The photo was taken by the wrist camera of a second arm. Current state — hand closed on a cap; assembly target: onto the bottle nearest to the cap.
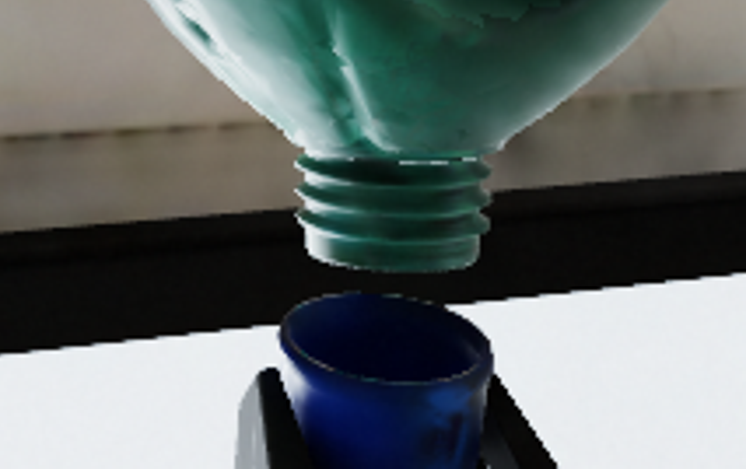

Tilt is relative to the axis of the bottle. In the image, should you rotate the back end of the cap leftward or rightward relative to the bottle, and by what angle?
Rightward, 3°
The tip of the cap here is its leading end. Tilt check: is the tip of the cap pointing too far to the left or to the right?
right
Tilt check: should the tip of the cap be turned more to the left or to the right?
left
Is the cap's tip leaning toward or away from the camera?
It's leaning toward the camera.
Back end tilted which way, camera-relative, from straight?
Away from the camera.
